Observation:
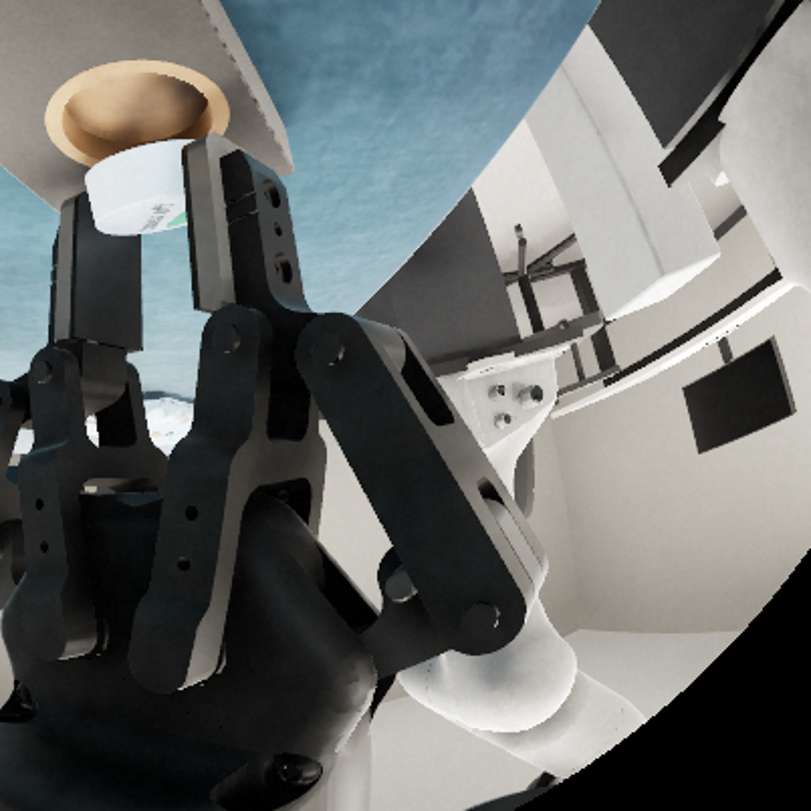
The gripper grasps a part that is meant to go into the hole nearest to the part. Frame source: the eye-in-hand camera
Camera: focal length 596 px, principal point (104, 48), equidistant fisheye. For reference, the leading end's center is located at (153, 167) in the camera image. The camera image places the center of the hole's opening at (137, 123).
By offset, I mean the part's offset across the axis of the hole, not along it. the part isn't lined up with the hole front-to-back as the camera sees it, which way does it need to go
forward, toward the camera
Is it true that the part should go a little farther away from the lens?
No
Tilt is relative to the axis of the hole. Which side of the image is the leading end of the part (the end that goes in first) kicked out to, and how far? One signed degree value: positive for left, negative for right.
8.9°
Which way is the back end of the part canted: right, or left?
It's canted right.
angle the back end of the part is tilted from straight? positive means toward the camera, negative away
-14.8°
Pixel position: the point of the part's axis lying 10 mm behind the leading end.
(162, 206)
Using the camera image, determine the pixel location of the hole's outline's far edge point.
(140, 165)
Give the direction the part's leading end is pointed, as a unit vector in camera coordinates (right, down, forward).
[-0.17, -0.85, 0.50]
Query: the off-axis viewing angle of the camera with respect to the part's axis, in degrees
71.9
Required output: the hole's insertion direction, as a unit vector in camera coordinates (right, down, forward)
[0.00, -0.71, 0.70]
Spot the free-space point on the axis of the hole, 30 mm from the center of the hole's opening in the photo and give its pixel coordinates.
(141, 238)
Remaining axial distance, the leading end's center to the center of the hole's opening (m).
0.0070 m
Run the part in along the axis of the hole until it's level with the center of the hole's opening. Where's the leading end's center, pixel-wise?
(152, 143)
